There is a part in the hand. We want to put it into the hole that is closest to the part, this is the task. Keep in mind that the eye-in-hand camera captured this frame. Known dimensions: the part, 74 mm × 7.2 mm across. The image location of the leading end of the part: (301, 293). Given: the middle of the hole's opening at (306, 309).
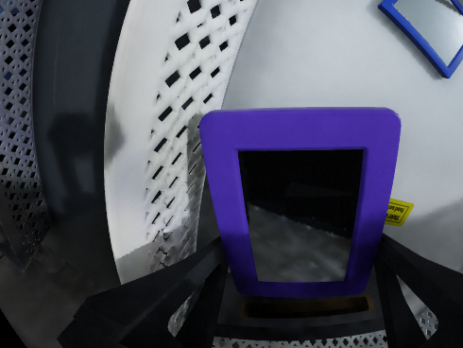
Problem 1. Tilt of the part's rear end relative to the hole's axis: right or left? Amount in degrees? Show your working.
Leading end at (301, 293)
50 mm back along its center line: (301, 233)
If it were straight, that would be at (299, 232)
The difference has a component of 2.1 px right
At about 2.23 px/mm, that's 2.1 / 2.23 = 0.9 mm
Its rear end leans asin(0.9 / 50) = 1° that way, so its leading end points left
=> Right, 1°

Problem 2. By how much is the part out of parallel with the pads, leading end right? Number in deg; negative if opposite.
1

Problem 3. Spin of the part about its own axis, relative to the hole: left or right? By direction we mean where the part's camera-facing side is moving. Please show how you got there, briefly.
Across its leading end, its midline runs from (241, 290) to (360, 290)
Matched to the hole, that would run from (241, 292) to (360, 288)
So it's rolled about 2° left
=> Left

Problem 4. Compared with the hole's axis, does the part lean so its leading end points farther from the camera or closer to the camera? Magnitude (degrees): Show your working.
If it were straight, the part would be seen about 34° from end-on
It's seen about 33° from end-on
Its rear end leans 34 - 33 = 1° closer to the camera, so its leading end points farther from the camera
=> Farther, 1°

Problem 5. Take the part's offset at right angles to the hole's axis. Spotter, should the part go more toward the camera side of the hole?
Yes
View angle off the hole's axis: 30°
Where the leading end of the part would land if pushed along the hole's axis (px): (301, 307)
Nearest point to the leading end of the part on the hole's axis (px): (306, 295)
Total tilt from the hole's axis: 2°
